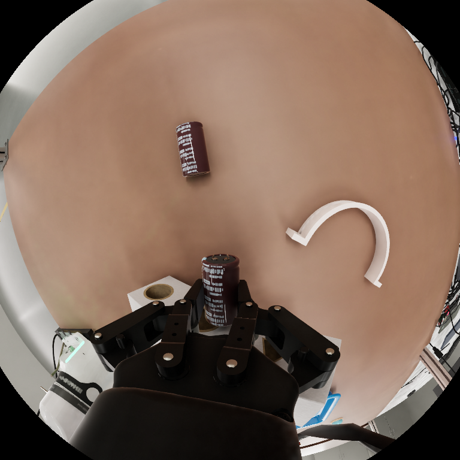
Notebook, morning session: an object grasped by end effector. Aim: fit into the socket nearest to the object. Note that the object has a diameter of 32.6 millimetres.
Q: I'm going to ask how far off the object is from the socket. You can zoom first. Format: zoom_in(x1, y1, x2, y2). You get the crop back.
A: zoom_in(170, 230, 290, 350)
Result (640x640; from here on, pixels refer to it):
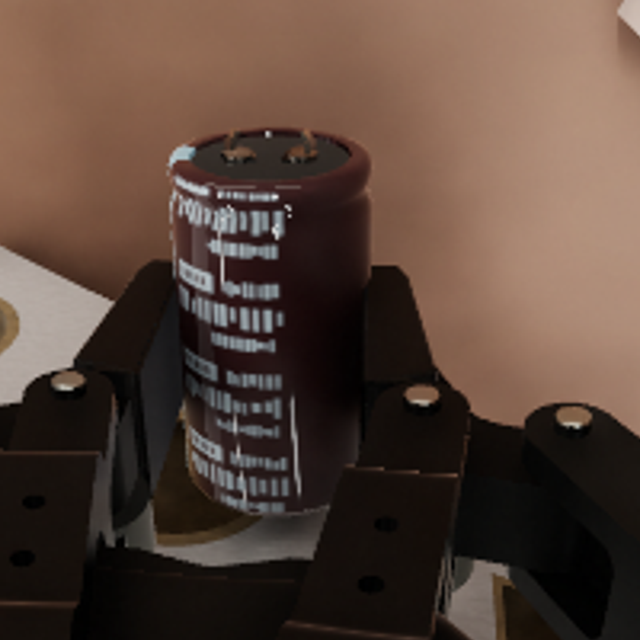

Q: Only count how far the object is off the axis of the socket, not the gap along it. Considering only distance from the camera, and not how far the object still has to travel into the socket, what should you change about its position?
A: Move it farther from the camera

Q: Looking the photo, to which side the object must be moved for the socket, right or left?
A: Left

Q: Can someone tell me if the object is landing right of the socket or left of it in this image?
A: It's landing right of it.

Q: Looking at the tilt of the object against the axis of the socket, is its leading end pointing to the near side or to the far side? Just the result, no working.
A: near side
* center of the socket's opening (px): [179, 473]
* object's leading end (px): [278, 465]
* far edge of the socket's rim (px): [179, 419]
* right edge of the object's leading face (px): [366, 459]
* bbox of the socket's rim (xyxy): [90, 419, 268, 534]
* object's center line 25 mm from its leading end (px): [274, 349]
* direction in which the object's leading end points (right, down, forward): [0.01, 0.99, 0.15]
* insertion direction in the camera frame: [-0.01, 0.97, 0.24]
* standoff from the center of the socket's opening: 6.5 mm
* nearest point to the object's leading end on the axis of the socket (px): [176, 447]
